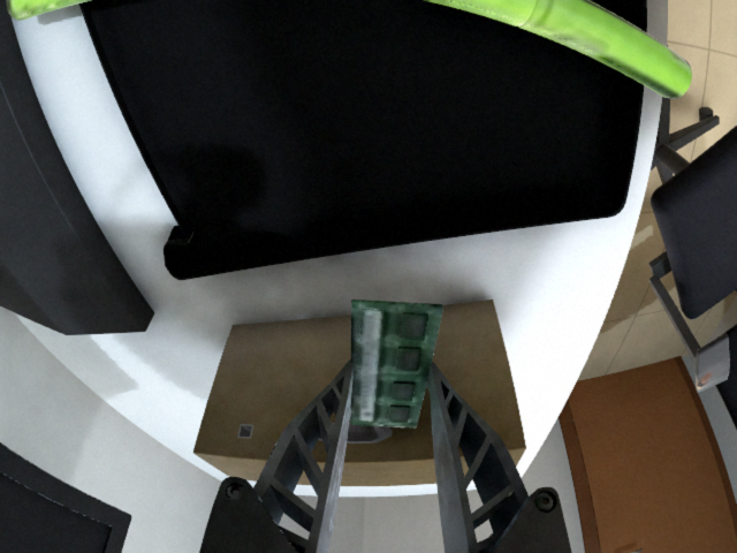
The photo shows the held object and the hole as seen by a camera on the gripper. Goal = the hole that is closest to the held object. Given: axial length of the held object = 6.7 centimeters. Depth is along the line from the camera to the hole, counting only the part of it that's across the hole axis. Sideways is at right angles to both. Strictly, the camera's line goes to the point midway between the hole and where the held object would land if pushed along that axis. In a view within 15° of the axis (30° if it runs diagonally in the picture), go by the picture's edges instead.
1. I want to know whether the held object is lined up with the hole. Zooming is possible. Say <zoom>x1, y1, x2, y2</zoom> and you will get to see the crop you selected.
<zoom>270, 240, 560, 530</zoom>
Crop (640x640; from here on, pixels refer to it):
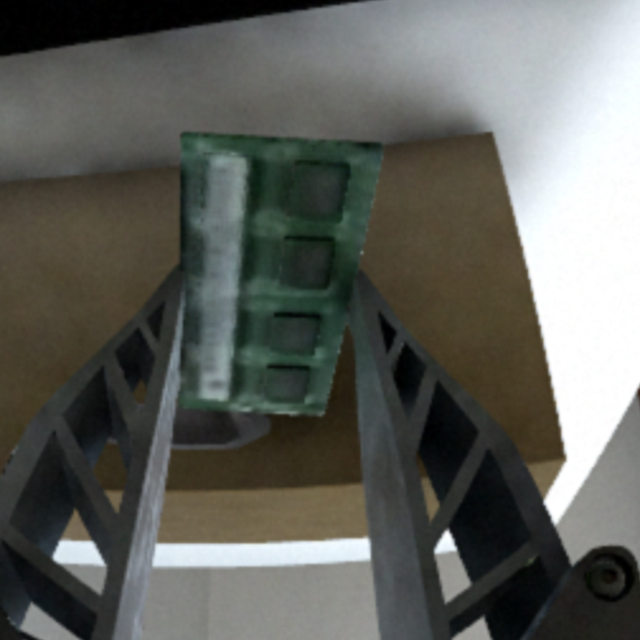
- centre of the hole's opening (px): (174, 426)
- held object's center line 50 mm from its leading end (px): (273, 227)
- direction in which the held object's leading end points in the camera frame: [-0.04, 0.84, 0.54]
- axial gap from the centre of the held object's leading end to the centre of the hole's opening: 14.3 mm
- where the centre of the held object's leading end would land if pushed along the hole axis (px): (261, 437)
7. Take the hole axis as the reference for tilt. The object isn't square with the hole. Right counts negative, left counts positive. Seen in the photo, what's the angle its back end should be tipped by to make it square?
16°
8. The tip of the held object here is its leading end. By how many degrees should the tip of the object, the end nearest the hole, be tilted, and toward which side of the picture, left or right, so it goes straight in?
16° to the right
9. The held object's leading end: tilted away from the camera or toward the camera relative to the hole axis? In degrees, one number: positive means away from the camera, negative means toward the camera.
-3
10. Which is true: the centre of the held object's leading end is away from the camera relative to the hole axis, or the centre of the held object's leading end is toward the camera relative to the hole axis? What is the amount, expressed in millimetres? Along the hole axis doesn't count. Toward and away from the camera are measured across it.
toward, 11.7 mm
